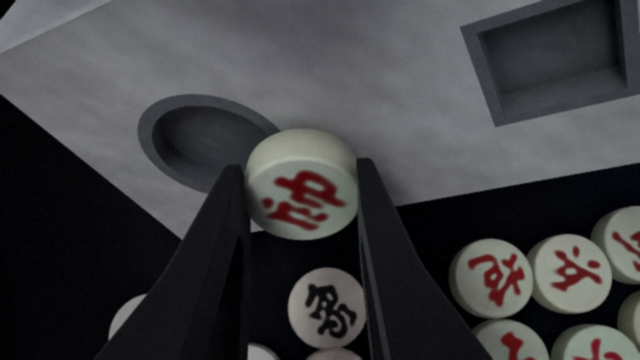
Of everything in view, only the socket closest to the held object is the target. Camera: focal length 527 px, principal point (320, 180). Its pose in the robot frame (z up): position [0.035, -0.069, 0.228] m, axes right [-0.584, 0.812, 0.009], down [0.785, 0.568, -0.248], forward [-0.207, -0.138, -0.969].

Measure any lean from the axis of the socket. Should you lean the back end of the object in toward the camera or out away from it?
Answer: away
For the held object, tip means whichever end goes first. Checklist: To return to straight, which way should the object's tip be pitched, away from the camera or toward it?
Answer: The tip should be pitched 11° toward the camera.
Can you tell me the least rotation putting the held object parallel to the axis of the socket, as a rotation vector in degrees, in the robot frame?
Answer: [-2, 10, -6]
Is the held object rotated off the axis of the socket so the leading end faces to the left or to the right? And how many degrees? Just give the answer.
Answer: Left, 5°
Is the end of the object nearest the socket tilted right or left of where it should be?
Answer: left
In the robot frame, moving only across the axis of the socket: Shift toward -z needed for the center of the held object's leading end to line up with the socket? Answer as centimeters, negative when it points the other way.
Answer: +0.07
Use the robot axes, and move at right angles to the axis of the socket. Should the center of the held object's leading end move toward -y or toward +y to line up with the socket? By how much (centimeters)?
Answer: -y, 1.89 cm
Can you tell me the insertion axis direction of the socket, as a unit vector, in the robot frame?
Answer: [-0.82, -0.43, -0.39]
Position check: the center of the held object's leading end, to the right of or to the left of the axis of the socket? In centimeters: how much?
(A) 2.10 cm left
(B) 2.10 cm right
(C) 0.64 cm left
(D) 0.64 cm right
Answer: B
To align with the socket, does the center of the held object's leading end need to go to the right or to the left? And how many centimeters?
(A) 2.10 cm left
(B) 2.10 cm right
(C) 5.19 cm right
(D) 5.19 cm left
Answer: A
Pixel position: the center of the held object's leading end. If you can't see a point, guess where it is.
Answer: (302, 171)
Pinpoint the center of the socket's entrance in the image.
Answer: (216, 152)
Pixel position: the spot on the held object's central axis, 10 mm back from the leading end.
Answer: (302, 201)
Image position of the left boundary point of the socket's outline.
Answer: (151, 135)
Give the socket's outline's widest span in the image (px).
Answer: 132 px
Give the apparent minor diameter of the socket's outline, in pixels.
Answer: 79 px
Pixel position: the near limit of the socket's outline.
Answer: (222, 108)
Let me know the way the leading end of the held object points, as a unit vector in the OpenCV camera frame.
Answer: [-0.01, -0.68, 0.73]
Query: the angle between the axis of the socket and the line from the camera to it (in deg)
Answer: 53°
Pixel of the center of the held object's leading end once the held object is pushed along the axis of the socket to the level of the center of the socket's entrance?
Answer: (304, 162)
